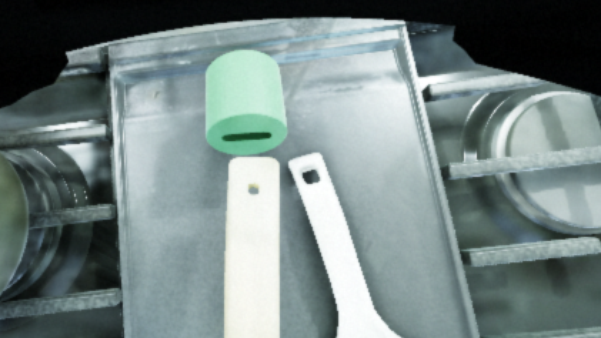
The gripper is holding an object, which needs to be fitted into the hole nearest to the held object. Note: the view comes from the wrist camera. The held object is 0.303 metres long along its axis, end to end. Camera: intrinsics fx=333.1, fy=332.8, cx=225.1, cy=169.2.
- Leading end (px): (253,159)
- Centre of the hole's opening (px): (246,136)
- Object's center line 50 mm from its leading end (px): (253,255)
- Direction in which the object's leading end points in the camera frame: [0.04, -0.92, 0.40]
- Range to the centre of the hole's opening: 19.1 cm
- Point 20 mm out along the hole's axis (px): (248,168)
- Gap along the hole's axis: 18 mm
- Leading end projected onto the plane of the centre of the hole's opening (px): (251,130)

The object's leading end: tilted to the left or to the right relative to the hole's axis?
Right

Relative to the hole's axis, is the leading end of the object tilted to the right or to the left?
Right

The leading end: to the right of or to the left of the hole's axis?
Right

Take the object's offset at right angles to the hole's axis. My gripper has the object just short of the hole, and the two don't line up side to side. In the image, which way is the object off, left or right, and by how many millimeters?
Right, 3 mm

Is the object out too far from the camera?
No
